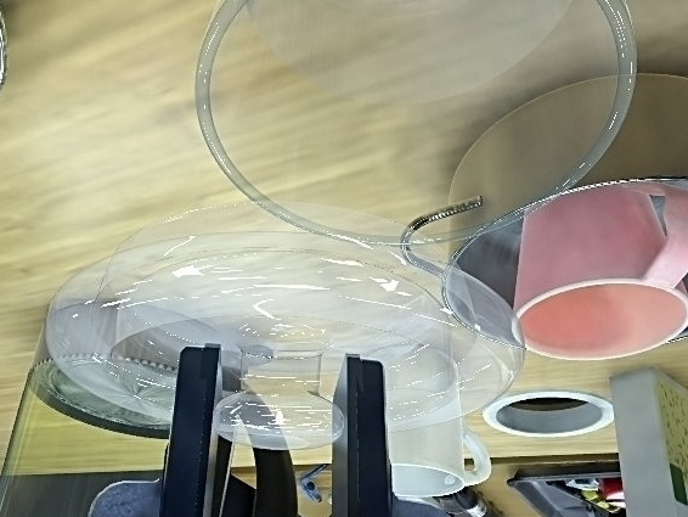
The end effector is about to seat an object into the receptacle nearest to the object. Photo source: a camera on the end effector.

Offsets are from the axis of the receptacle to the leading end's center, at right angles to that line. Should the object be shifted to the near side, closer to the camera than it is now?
Yes

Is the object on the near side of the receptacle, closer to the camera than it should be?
No

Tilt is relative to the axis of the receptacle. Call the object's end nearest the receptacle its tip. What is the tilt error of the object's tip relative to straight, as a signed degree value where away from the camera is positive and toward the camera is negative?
-5.6°

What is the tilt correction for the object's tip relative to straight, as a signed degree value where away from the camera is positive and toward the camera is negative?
+5.6°

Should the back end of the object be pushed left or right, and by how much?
Left, 3.2°

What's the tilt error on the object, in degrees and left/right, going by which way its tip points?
3.2° left

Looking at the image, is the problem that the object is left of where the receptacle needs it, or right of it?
It's left of it.
